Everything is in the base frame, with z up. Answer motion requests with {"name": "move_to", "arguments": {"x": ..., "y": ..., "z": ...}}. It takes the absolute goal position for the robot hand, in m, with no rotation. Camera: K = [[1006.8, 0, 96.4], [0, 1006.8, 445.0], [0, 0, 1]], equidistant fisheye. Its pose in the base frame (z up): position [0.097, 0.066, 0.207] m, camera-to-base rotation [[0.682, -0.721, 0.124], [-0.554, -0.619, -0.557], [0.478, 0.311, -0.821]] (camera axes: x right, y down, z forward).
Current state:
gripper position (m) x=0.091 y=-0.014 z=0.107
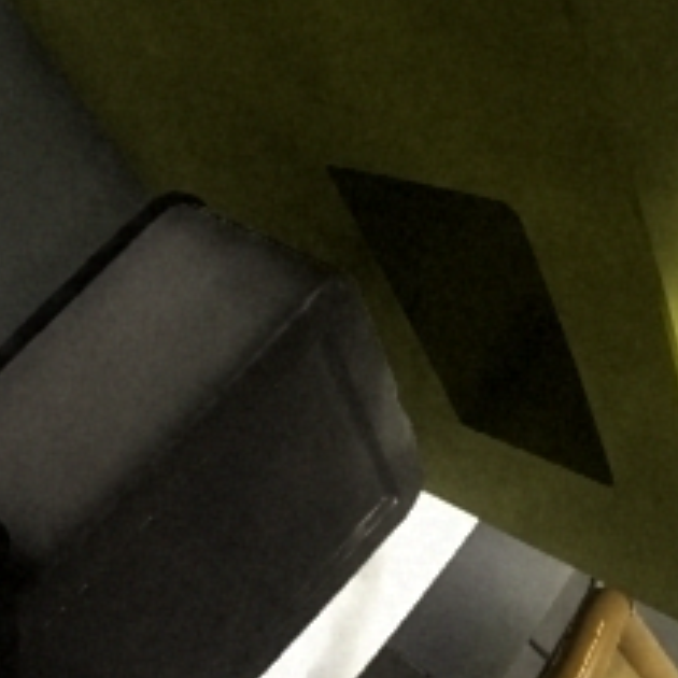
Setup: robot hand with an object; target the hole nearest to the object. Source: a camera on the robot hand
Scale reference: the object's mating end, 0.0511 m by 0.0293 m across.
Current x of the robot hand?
0.091
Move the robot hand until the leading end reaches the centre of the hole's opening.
{"name": "move_to", "arguments": {"x": 0.103, "y": -0.021, "z": 0.123}}
